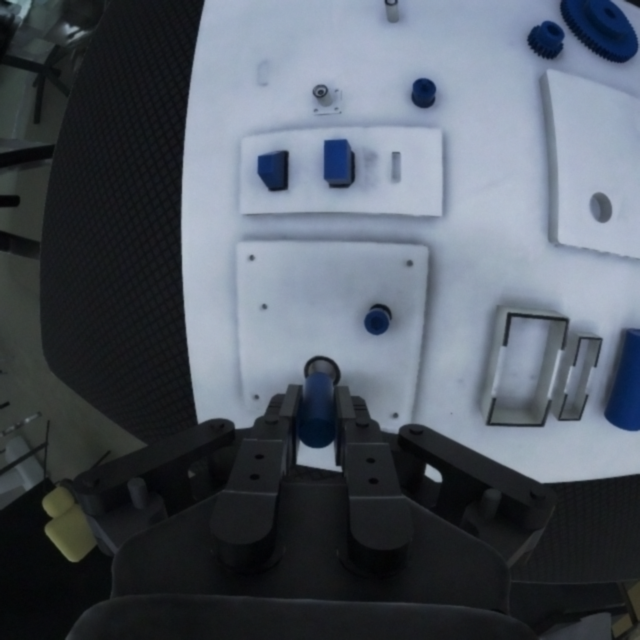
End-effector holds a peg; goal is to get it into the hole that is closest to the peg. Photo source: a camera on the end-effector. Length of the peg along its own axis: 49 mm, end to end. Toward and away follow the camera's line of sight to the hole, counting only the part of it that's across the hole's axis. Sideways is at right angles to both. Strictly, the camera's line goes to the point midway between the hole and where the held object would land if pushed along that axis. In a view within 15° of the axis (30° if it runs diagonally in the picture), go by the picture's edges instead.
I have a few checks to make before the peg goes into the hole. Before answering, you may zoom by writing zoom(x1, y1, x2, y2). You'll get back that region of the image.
zoom(250, 330, 380, 460)
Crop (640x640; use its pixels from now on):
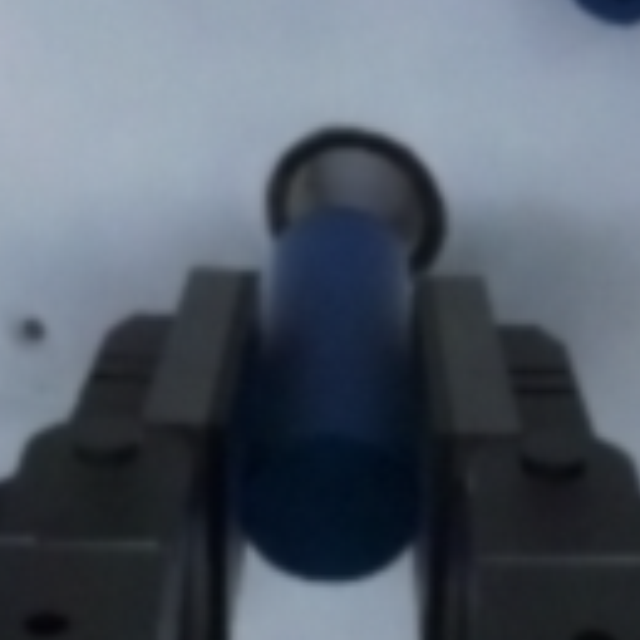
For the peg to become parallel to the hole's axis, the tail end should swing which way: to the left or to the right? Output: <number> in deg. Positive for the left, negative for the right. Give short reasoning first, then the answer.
Leading end at [338, 267]
30 mm back along its center line: [333, 402]
If it were straight, that would be at [260, 394]
The difference has a component of 66.0 px to the right
At about 10.48 px/mm, that's 66.0 / 10.48 = 6.3 mm
Its tail end leans asin(6.3 / 30) = 12° that way, so its leading end points to the left
Final answer: 12
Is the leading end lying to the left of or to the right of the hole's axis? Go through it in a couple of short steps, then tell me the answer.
Leading end at [338, 267], hole at [353, 214]
Gap along the axis ≈ 15.3 mm
Pushed straight in, it lands at [370, 216]
Its miss has a component of 15.1 px to the right
Scale that way ≈ 8.26 px/mm
Offset = 15.1 / 8.26 = 1.8 mm
Final answer: Right
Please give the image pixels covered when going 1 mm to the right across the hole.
8.3
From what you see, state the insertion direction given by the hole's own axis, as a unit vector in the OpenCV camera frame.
[0.25, -0.23, 0.94]
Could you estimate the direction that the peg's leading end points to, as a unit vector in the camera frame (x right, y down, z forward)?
[0.01, -0.25, 0.97]
